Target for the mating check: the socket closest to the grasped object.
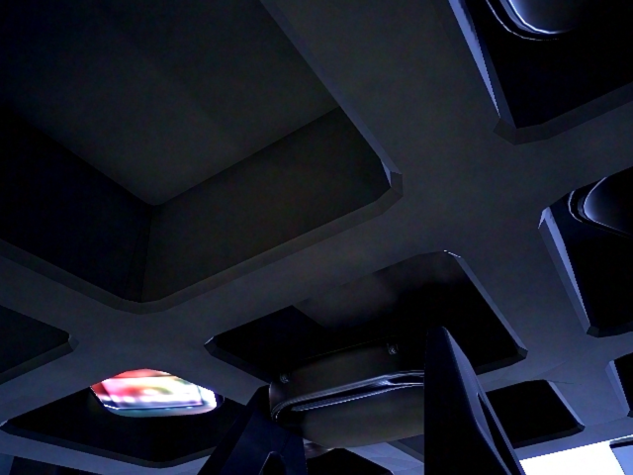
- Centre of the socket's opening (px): (378,352)
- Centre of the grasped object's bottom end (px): (368,372)
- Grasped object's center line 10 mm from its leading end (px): (376,412)
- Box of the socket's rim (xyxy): [194, 243, 533, 416]
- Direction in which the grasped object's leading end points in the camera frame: [-0.12, -0.82, 0.56]
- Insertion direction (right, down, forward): [-0.08, -0.78, 0.62]
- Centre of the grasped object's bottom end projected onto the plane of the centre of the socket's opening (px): (367,360)
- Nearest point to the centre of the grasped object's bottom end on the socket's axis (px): (380,364)

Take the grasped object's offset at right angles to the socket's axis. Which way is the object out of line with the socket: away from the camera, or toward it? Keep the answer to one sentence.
It is out of line away from the camera.

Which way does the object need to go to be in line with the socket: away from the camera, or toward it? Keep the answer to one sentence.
It needs to go toward the camera.

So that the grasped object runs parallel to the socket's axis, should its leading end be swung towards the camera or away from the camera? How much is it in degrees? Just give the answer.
Away, 4 degrees

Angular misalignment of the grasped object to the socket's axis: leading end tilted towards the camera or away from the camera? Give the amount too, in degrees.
Towards, 4 degrees

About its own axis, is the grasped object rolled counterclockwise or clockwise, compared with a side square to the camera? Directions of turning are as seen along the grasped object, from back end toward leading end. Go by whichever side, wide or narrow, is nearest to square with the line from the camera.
Counterclockwise

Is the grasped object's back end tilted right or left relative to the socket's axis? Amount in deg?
Right, 2 degrees

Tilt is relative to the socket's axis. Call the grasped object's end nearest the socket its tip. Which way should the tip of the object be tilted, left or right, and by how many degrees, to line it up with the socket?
Right, 2 degrees
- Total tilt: 4 degrees
